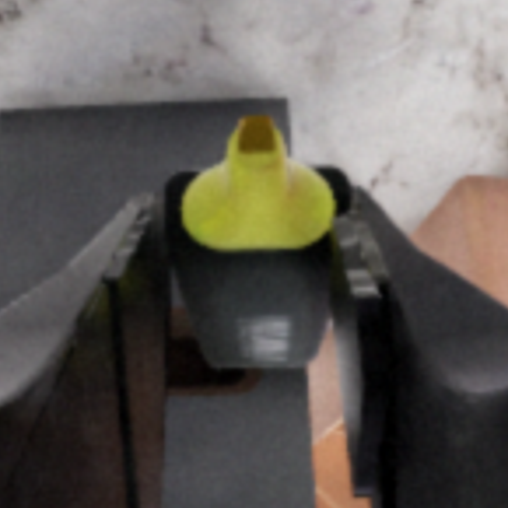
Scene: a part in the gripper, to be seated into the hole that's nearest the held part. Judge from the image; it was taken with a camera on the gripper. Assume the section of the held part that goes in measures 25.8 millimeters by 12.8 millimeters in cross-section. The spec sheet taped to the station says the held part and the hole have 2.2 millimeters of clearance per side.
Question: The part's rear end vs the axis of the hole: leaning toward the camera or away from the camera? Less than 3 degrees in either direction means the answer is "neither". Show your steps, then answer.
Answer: If it were straight, the part would be seen about 19° from end-on
It's seen about 15° from end-on
Its rear end leans 19 - 15 = 4° toward the camera, so its leading end points away from the camera
Answer: Toward

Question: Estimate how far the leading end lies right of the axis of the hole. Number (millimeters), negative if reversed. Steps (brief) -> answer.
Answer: Leading end at (260, 342), hole at (177, 350)
Gap along the axis ≈ 0.3 mm
Pushed straight in, it lands at (260, 342)
Its miss has a component of 84.0 px right
Scale that way ≈ 4.52 px/mm
Offset = 84.0 / 4.52 = 18.6 mm
Answer: 18.6
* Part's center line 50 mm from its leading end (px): (259, 264)
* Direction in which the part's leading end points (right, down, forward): [-0.01, 0.46, 0.89]
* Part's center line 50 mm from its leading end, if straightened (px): (258, 249)
